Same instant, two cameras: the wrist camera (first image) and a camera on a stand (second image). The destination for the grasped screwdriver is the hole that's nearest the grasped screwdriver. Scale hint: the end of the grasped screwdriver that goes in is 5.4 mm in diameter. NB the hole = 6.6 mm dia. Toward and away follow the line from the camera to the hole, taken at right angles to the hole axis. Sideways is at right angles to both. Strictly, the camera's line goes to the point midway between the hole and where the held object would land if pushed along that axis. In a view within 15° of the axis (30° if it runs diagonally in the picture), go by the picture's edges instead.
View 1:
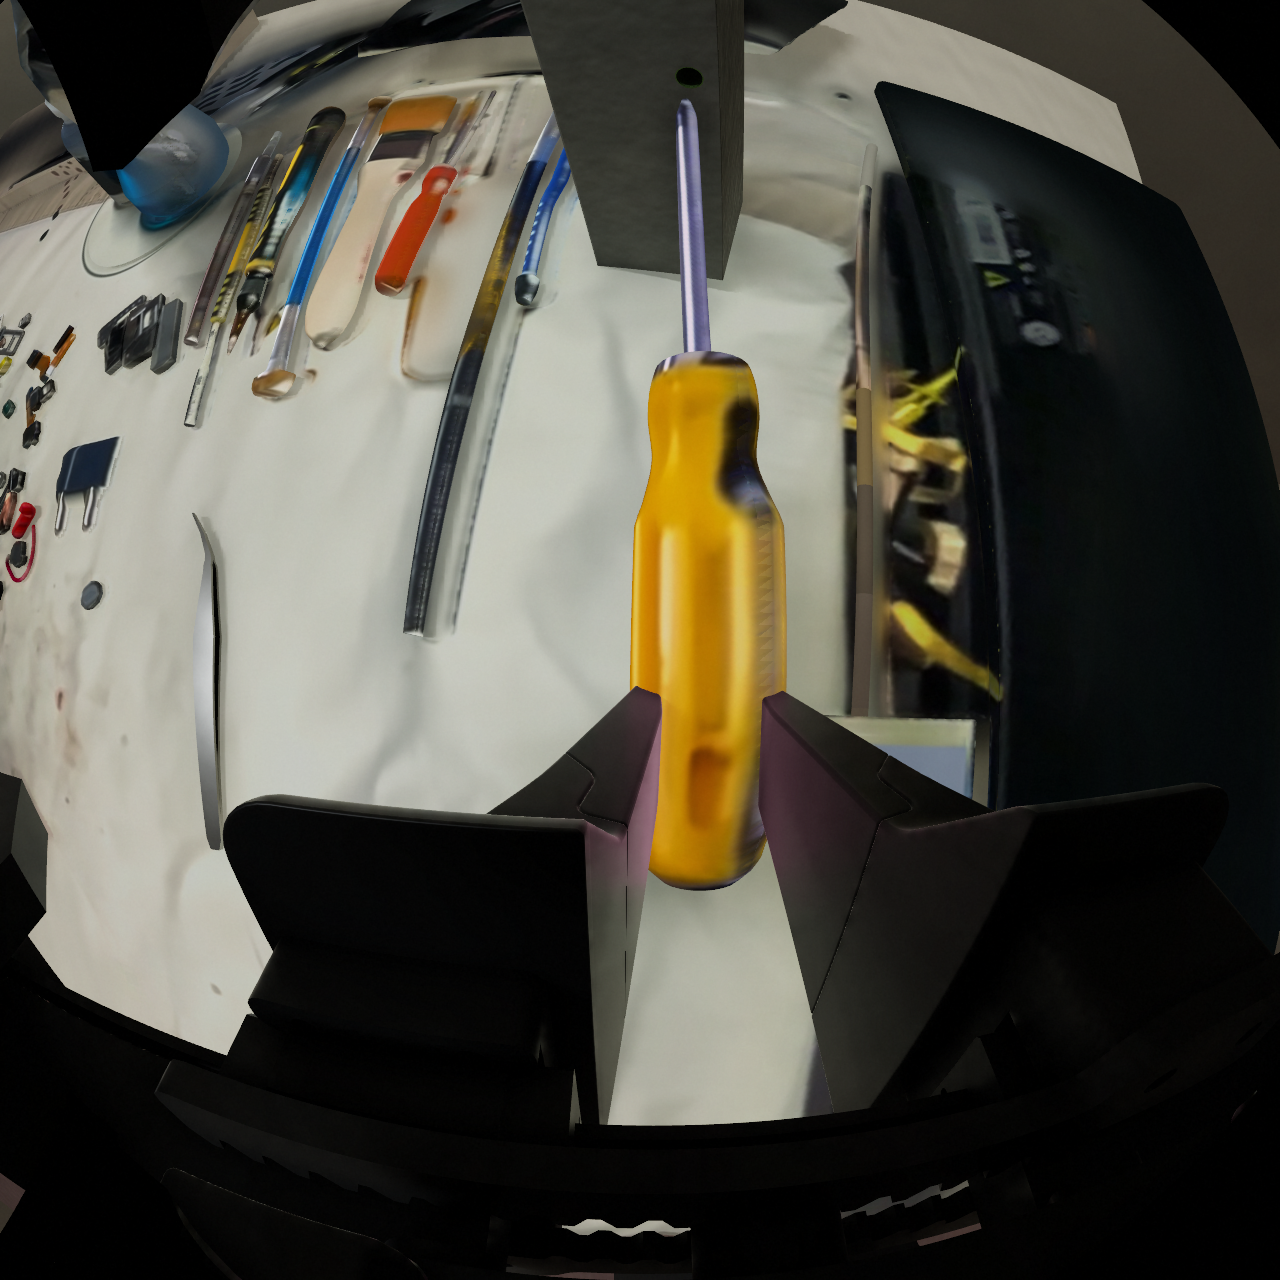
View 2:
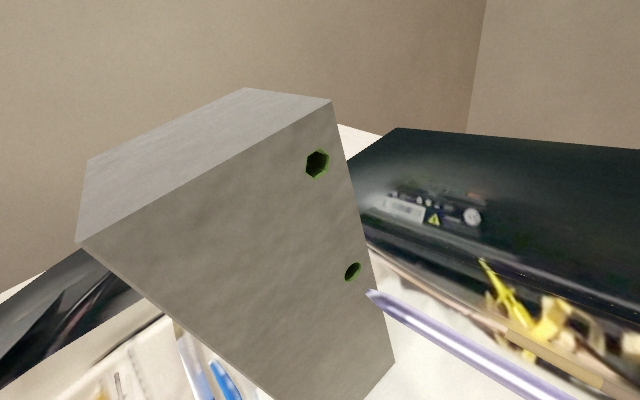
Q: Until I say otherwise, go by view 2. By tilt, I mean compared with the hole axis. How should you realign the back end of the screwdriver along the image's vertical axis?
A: Tilt it down

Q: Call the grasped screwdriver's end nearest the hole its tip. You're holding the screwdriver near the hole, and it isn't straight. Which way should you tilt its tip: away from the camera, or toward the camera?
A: away

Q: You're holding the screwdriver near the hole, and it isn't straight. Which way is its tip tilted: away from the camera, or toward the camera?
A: toward

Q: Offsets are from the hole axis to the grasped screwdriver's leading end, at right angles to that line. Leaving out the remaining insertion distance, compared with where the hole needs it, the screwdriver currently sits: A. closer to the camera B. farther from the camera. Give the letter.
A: B

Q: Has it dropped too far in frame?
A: Yes

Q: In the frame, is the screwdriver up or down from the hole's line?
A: It's down from the line in the frame.

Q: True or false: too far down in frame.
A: True
